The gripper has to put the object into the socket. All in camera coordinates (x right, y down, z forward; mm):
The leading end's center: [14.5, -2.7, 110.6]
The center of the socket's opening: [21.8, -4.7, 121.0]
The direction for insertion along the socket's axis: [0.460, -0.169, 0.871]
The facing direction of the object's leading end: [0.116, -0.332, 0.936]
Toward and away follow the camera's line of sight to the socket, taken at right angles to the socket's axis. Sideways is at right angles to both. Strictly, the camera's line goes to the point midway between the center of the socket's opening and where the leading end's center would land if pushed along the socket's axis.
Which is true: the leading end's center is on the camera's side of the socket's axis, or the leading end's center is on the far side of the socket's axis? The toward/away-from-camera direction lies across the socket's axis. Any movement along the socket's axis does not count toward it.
far side
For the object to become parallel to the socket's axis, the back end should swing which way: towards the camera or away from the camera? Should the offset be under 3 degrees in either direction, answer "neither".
away
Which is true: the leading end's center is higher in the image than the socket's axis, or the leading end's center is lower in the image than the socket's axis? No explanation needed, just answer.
higher
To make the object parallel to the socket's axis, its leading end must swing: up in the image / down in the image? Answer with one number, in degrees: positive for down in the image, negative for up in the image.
17
